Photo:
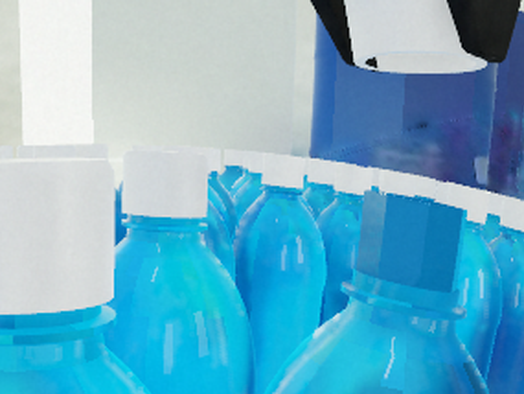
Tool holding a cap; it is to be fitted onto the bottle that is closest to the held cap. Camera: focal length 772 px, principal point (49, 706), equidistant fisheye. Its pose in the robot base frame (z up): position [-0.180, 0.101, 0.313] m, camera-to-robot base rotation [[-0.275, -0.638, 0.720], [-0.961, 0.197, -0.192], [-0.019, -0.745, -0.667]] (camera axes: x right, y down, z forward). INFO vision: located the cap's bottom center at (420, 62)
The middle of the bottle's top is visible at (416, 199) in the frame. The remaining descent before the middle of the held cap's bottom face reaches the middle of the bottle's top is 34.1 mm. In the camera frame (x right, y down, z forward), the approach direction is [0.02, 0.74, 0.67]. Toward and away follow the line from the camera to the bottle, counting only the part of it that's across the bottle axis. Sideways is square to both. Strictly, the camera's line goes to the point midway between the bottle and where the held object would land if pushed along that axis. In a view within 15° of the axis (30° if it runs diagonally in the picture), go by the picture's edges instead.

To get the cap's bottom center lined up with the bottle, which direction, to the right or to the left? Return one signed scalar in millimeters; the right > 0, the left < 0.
1.9
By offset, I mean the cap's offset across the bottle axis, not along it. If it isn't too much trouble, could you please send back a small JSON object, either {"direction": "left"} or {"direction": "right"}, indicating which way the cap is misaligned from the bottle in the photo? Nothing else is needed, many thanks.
{"direction": "left"}
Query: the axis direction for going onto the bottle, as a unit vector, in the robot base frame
[0.00, 0.00, -1.00]
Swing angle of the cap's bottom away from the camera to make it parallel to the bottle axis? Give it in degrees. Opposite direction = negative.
3
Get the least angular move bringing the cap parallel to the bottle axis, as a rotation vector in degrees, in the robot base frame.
[6, -9, 0]
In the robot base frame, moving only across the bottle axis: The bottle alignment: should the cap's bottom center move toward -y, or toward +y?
-y
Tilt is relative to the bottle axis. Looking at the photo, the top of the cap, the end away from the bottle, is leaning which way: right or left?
left
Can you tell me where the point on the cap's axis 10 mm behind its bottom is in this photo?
(414, 23)
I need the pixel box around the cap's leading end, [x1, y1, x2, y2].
[354, 50, 487, 73]
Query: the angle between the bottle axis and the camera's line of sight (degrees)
88
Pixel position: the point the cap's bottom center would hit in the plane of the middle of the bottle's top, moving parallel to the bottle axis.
(409, 197)
